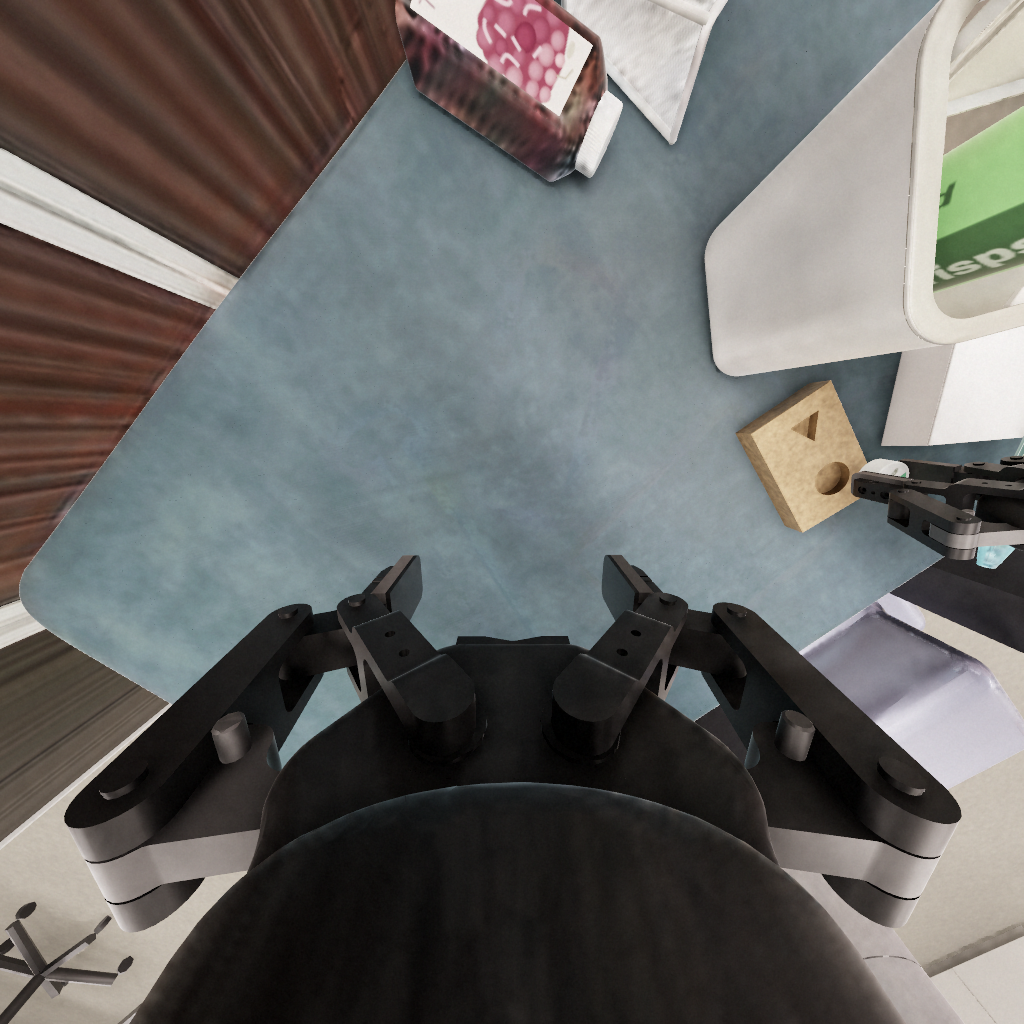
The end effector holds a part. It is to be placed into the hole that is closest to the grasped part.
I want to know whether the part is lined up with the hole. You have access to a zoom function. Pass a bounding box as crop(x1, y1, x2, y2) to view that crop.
crop(790, 410, 910, 530)
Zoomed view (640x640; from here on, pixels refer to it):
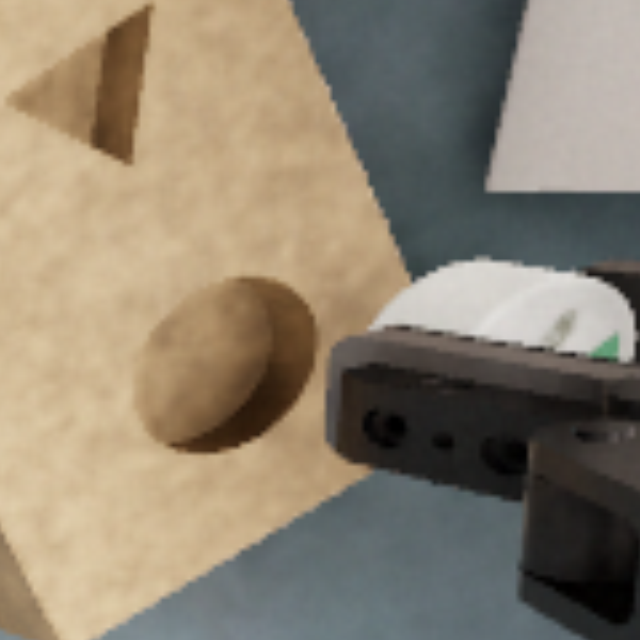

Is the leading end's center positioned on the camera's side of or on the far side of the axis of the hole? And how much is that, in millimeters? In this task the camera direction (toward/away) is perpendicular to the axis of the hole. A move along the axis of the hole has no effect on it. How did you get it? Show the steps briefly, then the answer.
Leading end at (442, 353), hole at (225, 366)
Gap along the axis ≈ 32.3 mm
Pushed straight in, it lands at (248, 325)
Its miss has a component of 5.8 px away from the camera
Scale that way ≈ 5.19 px/mm
Offset = 5.8 / 5.19 = 1.1 mm
Final answer: 1.1 mm to the far side

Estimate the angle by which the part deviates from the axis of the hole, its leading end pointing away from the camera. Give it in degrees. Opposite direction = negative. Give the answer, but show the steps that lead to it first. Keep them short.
If it were straight, the part would be seen about 49° from end-on
It's seen about 53° from end-on
Its rear end leans 53 - 49 = 4° away from the camera, so its leading end points towards the camera
Final answer: -4

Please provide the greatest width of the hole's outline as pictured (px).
204

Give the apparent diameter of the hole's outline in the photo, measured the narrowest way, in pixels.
155

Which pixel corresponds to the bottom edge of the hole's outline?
(188, 453)

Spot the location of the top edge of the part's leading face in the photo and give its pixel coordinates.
(491, 260)

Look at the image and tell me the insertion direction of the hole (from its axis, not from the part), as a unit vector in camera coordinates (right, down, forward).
[-0.01, -0.27, 0.96]
